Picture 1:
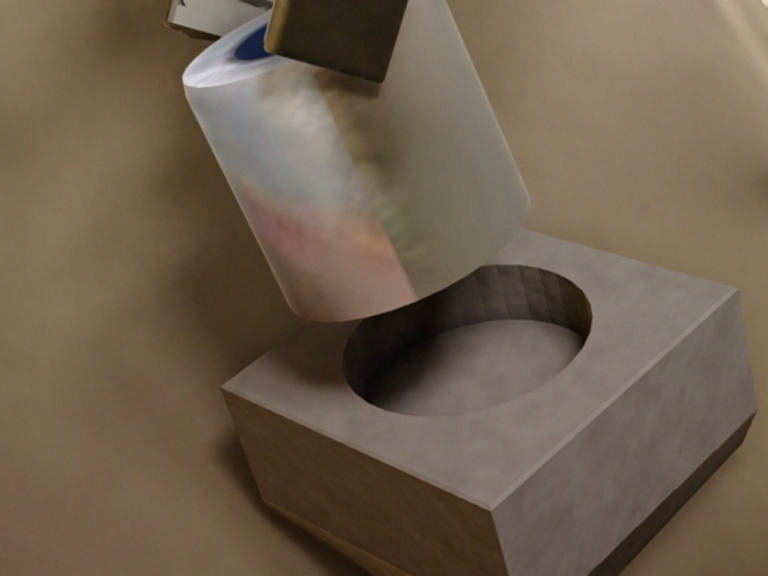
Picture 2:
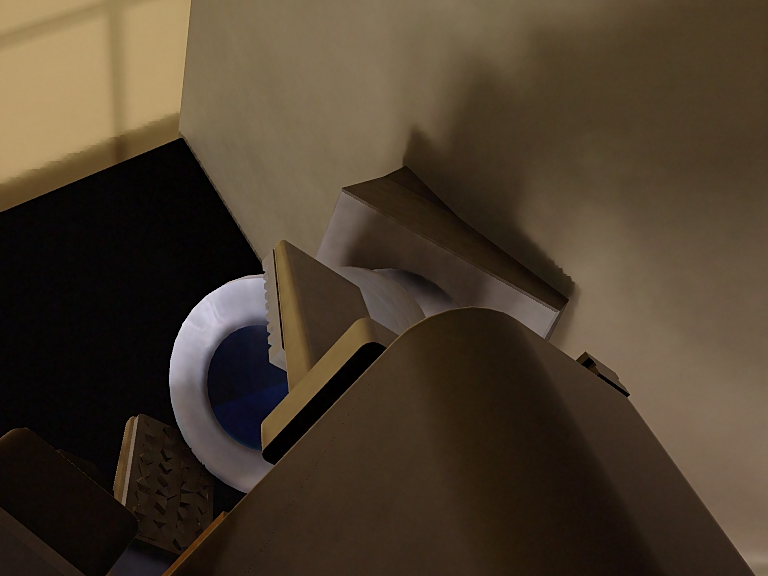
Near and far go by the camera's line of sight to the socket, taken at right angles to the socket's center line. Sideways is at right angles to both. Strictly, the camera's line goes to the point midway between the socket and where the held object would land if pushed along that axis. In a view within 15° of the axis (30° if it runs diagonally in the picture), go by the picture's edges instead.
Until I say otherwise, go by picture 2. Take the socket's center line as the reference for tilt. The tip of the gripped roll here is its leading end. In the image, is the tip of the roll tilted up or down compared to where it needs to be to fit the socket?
down

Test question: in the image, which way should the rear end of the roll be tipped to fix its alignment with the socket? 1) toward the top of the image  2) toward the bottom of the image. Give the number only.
2

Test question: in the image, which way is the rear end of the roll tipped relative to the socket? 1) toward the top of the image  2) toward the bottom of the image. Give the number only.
1

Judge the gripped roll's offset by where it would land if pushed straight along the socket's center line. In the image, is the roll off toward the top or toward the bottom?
Top

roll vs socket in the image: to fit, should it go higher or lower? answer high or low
low

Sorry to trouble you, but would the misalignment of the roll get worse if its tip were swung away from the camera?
Yes

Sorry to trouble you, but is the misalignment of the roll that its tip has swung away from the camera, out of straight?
Yes

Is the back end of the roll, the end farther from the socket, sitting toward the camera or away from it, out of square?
Toward the camera
